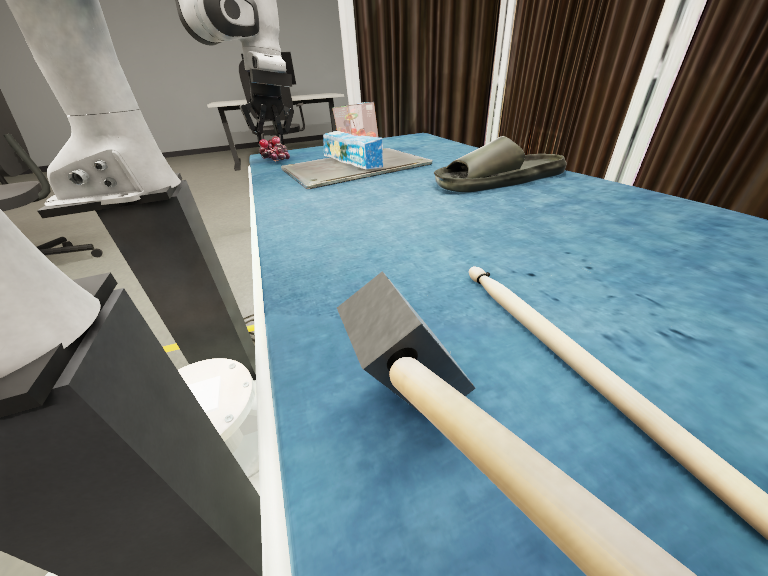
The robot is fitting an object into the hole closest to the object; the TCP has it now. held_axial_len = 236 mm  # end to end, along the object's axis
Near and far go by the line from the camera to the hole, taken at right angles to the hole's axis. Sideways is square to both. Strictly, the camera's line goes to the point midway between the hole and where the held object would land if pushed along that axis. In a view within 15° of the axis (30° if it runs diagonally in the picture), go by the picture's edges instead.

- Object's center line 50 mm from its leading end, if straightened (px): (462, 482)
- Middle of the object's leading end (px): (399, 368)
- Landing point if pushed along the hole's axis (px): (394, 359)
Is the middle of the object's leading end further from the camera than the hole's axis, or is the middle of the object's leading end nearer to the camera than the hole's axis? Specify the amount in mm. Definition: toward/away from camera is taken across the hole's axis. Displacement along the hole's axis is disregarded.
Nearer, 4 mm
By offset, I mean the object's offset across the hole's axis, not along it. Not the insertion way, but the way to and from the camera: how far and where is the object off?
4 mm too close to the camera
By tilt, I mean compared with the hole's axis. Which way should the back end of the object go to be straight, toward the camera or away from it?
Away from the camera, by 8°.
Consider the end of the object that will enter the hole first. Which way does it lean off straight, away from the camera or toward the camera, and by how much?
Away from the camera, 8°
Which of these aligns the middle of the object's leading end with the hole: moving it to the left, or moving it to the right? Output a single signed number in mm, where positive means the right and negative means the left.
3
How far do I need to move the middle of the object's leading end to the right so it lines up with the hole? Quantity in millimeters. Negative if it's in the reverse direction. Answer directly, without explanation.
3
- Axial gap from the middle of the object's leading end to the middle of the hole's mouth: 6 mm
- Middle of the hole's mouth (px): (402, 360)
